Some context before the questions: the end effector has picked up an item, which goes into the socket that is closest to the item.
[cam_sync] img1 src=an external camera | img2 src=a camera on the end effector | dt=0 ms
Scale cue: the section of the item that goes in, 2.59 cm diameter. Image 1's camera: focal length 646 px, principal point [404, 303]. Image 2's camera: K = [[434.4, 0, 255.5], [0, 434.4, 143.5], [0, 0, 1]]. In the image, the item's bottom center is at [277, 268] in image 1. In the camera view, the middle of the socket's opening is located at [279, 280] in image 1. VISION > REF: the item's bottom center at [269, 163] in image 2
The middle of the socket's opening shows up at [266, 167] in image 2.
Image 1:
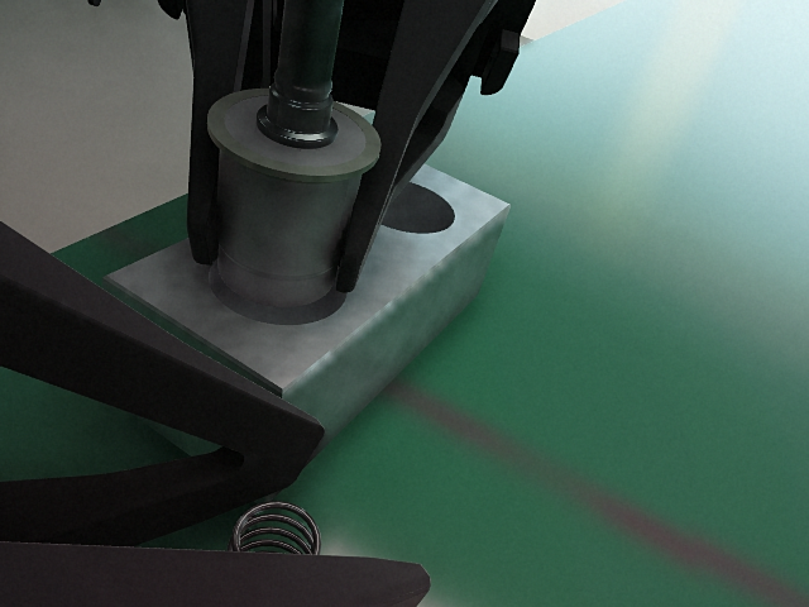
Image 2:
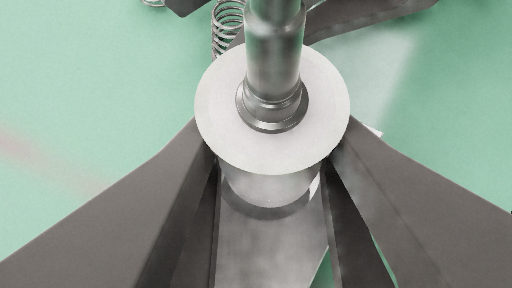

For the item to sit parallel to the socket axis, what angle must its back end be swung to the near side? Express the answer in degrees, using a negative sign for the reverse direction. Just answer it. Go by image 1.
-4
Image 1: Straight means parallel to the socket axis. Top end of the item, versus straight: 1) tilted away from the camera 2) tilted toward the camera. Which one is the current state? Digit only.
2
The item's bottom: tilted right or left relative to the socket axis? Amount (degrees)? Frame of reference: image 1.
0°
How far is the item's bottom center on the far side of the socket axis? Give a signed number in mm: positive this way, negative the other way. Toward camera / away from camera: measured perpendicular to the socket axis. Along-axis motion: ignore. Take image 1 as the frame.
0.0
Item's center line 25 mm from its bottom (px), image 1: [292, 165]
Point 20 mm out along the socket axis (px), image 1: [291, 198]
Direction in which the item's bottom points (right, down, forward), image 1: [-0.23, 0.73, 0.64]
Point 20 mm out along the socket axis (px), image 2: [268, 141]
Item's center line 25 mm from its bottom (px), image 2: [271, 119]
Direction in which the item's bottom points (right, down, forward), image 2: [0.02, 0.41, 0.91]
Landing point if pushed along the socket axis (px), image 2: [269, 166]
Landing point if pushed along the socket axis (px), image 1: [276, 280]
